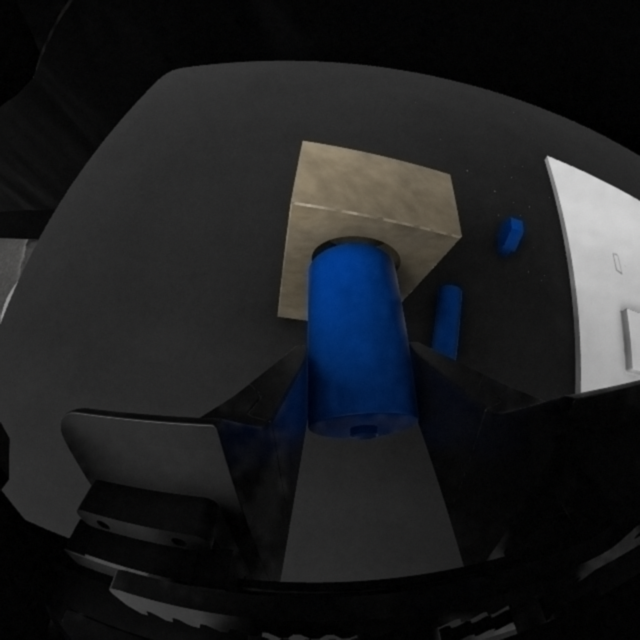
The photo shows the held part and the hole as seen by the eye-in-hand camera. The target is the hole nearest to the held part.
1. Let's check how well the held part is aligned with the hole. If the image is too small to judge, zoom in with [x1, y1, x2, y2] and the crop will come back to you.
[200, 200, 480, 480]
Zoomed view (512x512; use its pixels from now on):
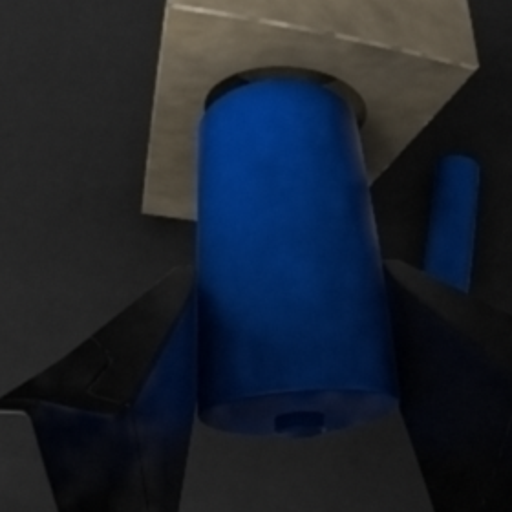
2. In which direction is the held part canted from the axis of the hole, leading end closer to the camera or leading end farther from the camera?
Farther
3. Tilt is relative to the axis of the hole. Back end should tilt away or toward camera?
away
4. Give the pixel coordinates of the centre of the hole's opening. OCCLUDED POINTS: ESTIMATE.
x=285, y=114
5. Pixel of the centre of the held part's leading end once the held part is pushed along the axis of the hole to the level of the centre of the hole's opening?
x=277, y=114
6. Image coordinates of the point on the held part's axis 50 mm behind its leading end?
x=296, y=368
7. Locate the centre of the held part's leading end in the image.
x=276, y=133
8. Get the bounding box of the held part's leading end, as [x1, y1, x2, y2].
[197, 76, 355, 178]
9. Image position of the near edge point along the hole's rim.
x=287, y=66
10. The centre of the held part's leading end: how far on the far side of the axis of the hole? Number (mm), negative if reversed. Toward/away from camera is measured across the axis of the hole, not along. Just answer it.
+0.4
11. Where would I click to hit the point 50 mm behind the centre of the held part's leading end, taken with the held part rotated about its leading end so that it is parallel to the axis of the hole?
x=261, y=378
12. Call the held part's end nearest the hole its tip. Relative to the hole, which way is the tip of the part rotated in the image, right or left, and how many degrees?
Left, 7 degrees
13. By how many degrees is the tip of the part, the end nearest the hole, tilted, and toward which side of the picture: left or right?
7° to the left
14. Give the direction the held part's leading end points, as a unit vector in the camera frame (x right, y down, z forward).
[-0.02, -0.86, 0.52]
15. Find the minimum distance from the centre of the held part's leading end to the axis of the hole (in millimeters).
1.6 mm
